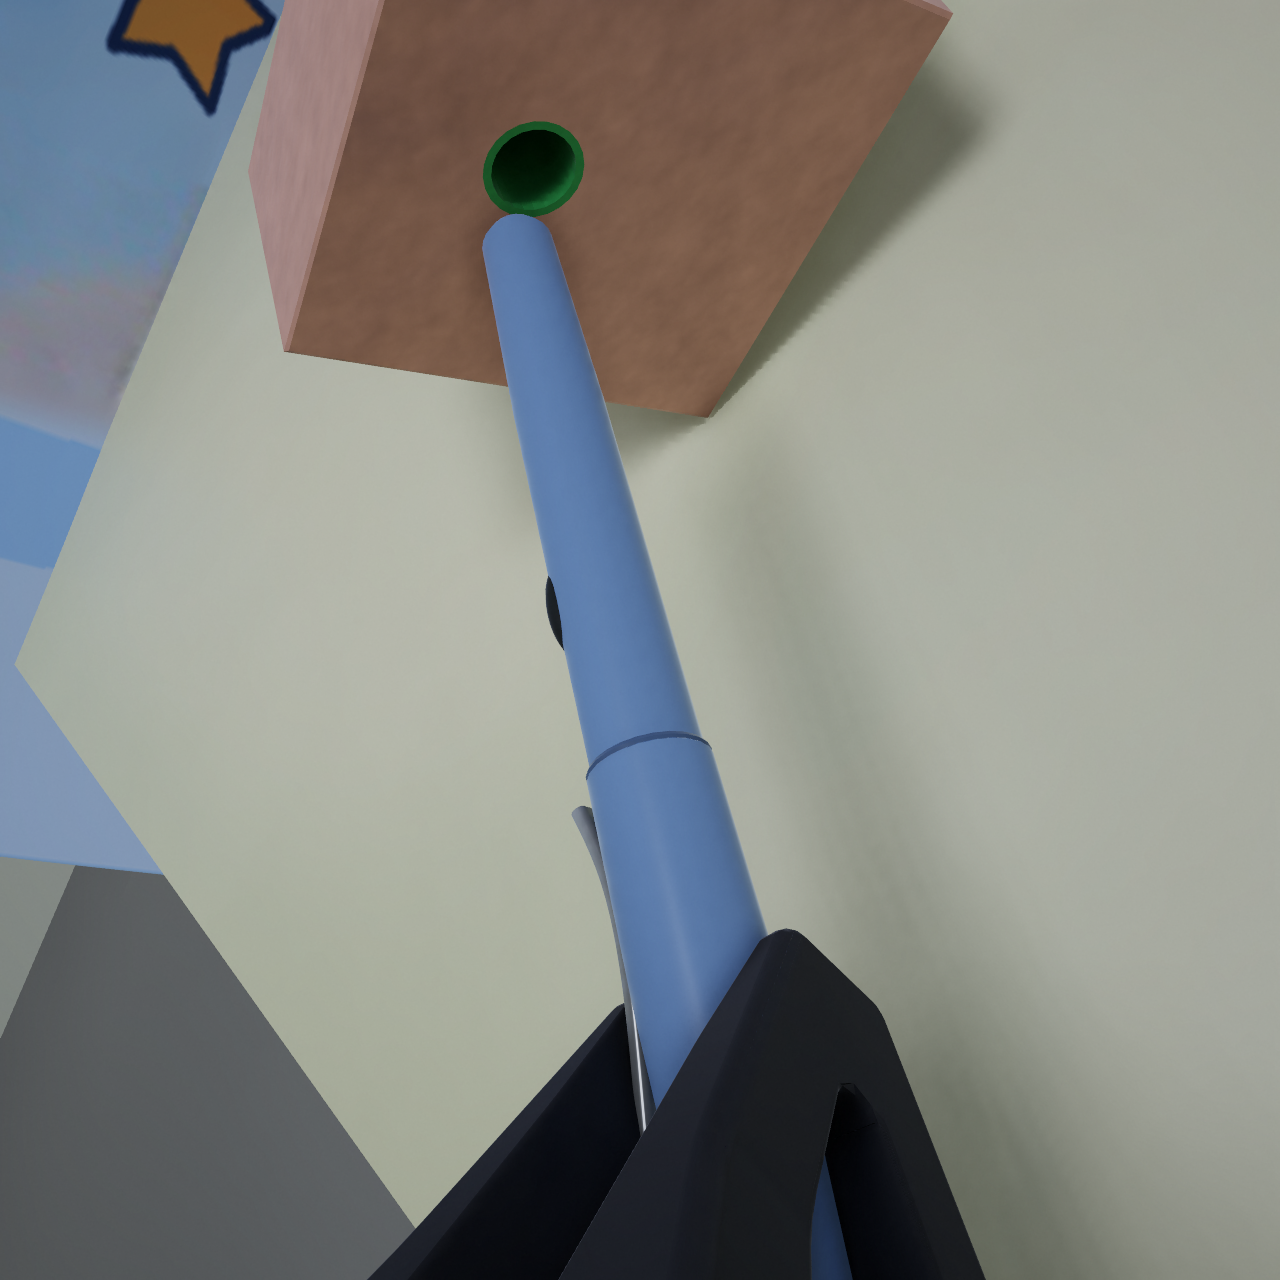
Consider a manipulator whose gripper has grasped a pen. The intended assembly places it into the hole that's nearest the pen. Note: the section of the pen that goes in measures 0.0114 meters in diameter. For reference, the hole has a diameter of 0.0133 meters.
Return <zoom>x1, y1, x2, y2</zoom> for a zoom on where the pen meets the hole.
<zoom>280, 10, 750, 480</zoom>
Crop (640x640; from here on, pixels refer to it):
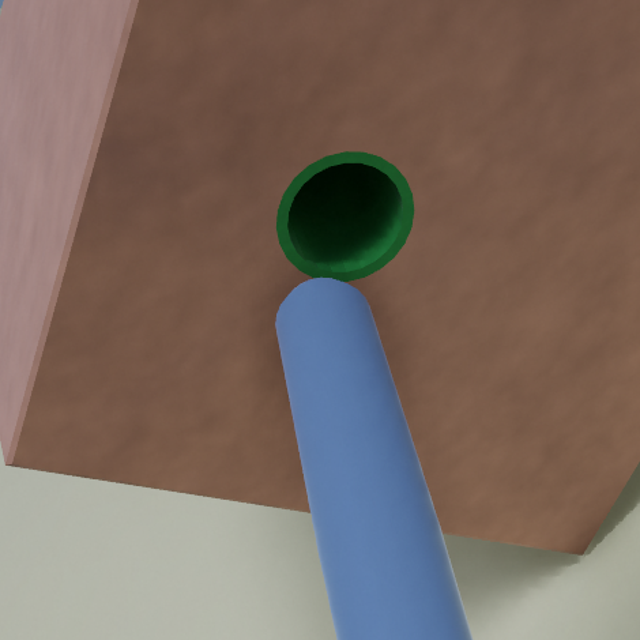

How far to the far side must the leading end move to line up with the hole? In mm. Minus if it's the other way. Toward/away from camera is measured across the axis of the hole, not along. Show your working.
Leading end at (320, 308), hole at (346, 219)
Gap along the axis ≈ 18.7 mm
Pushed straight in, it lands at (280, 208)
Its miss has a component of 36.7 px to the near side
Scale that way ≈ 8.07 px/mm
Offset = 36.7 / 8.07 = 4.5 mm
=> 4.5

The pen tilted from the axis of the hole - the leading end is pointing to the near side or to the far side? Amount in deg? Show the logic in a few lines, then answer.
If it were straight, the pen would be seen about 37° from end-on
It's seen about 38° from end-on
Its tail end leans 38 - 37 = 1° to the far side, so its leading end points to the near side
=> near side, 1 degree

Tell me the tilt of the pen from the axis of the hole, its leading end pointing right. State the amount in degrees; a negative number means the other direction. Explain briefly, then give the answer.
Leading end at (320, 308)
30 mm back along its center line: (372, 513)
If it were straight, that would be at (396, 498)
The difference has a component of 28.7 px left
At about 10.68 px/mm, that's 28.7 / 10.68 = 2.7 mm
Its tail end leans asin(2.7 / 30) = 5° that way, so its leading end points right
=> 5
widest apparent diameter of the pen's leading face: 90 px
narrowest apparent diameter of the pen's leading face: 75 px
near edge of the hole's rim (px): (325, 168)
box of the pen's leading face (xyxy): [275, 269, 365, 345]
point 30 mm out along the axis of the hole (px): (418, 383)
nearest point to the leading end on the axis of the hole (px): (389, 318)
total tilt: 5 degrees
